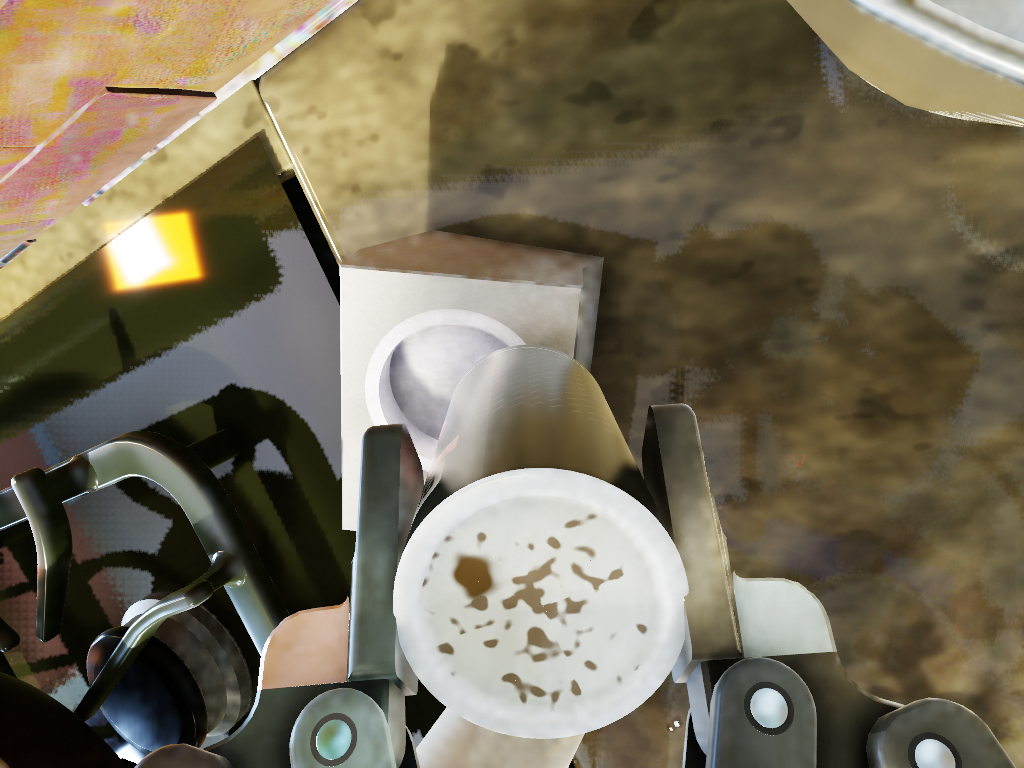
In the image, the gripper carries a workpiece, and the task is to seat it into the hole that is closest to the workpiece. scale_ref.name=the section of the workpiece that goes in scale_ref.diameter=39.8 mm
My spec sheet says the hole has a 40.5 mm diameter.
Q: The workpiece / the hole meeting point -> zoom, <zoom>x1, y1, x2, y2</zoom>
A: <zoom>160, 148, 780, 768</zoom>
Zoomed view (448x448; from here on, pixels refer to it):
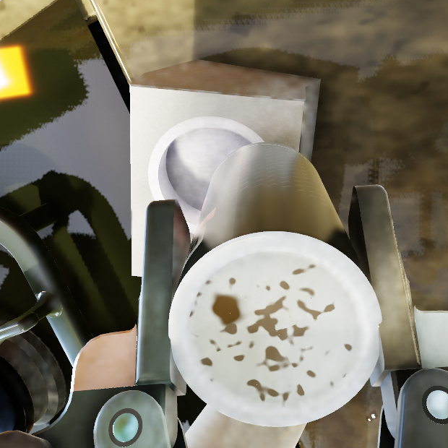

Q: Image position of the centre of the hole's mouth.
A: (213, 179)

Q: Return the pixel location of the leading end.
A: (266, 197)

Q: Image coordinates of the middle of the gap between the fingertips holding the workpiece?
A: (266, 209)

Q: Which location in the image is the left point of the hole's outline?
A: (158, 166)

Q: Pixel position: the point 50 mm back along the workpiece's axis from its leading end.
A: (267, 251)

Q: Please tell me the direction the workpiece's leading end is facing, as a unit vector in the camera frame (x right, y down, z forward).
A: [0.01, -0.23, 0.97]

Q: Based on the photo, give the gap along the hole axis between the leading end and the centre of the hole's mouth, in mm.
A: 9.0 mm

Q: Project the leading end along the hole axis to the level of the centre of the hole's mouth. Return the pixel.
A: (267, 187)

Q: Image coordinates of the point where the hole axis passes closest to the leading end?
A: (209, 189)

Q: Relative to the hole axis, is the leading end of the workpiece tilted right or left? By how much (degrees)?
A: left, 1.5°

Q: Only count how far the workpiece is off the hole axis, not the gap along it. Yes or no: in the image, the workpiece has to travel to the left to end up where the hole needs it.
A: Yes

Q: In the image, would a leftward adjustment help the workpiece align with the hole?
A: Yes

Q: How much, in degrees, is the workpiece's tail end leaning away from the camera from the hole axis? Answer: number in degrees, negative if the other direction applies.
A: -8.6
